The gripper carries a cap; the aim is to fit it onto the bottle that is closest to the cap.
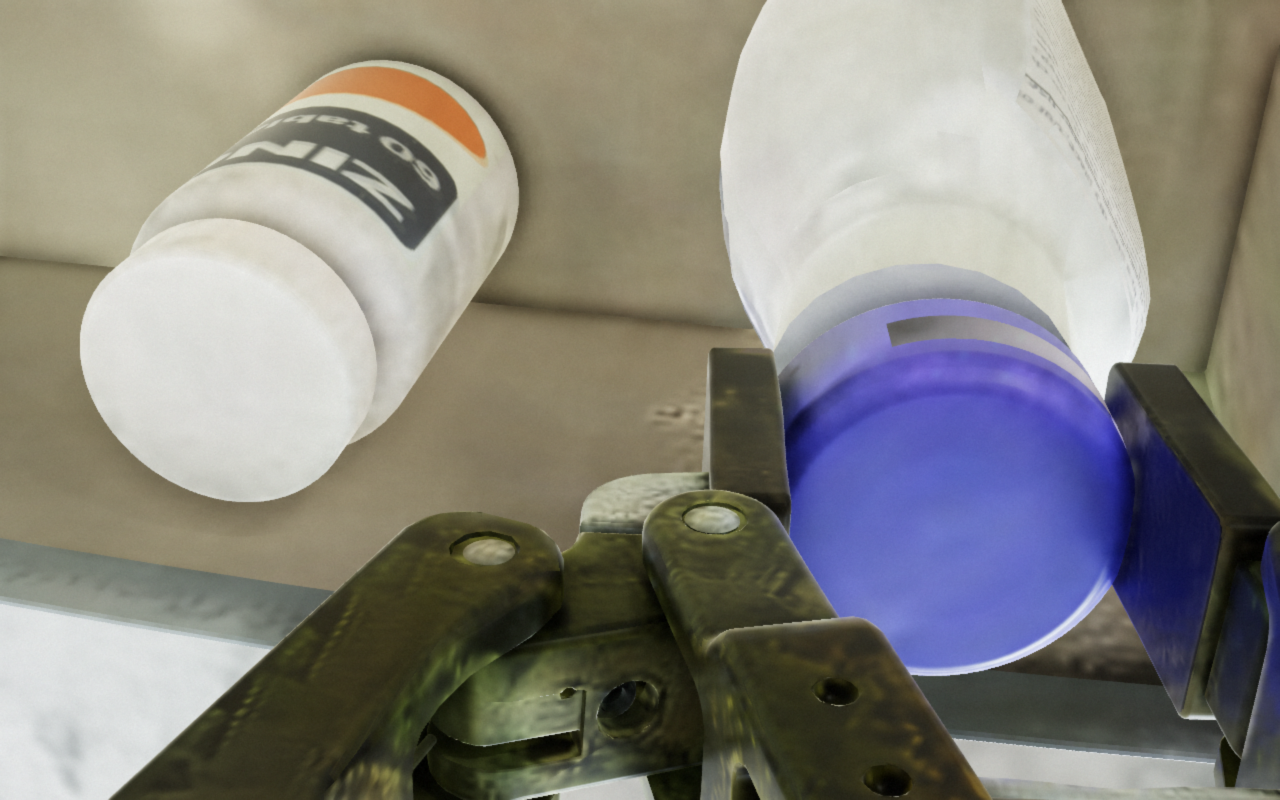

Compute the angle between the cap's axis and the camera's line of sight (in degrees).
30°

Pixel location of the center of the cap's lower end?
(924, 453)

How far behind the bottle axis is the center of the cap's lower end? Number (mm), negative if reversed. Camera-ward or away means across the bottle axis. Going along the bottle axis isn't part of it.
3.0

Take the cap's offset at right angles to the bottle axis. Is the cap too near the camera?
No

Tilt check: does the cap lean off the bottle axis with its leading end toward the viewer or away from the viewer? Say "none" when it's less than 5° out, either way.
none

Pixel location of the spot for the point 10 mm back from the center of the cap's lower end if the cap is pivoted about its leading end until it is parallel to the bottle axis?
(922, 500)

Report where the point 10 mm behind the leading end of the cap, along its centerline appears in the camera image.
(937, 498)

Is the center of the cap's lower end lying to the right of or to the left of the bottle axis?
Right

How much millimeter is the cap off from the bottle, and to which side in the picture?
0.8 mm to the right

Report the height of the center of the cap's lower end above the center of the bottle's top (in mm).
5.9 mm

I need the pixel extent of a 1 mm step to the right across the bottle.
8.7

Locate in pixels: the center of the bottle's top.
(920, 405)

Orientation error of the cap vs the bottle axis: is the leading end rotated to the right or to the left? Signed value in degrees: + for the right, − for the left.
-9

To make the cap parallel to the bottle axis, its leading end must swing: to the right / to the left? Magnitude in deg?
Right, 9°

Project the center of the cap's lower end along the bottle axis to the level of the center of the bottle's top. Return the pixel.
(926, 428)
